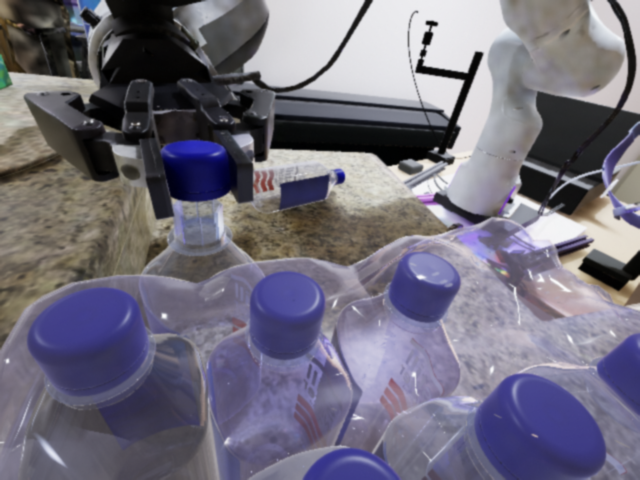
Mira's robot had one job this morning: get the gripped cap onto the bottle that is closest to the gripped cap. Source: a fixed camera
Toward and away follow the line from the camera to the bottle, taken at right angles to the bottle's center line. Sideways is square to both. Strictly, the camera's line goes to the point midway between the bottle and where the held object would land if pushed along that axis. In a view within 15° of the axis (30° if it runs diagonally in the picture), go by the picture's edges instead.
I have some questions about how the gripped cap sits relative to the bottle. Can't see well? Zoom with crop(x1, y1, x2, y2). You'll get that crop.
crop(160, 110, 270, 220)
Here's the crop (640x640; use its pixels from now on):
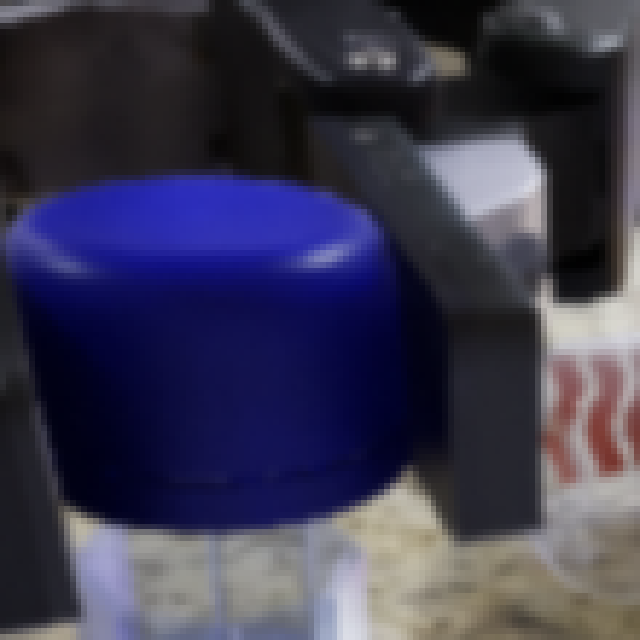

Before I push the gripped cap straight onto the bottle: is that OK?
No. Swing the gripped cap's rear end 5° to the near side, pivoting on its leading end. Move the gripped cap 1.7 mm left. Then push it straight on.

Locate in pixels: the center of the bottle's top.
(218, 556)

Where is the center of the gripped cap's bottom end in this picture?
(230, 462)

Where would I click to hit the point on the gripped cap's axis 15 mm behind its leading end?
(207, 285)

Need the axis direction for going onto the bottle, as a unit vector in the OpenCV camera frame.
[-0.14, 0.80, 0.58]

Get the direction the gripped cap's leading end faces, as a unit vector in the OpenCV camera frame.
[-0.08, 0.85, 0.52]

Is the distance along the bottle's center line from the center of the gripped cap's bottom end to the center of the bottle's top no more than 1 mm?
no

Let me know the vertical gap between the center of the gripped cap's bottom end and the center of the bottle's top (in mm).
8.9

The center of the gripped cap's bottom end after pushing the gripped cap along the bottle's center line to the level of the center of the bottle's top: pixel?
(239, 554)
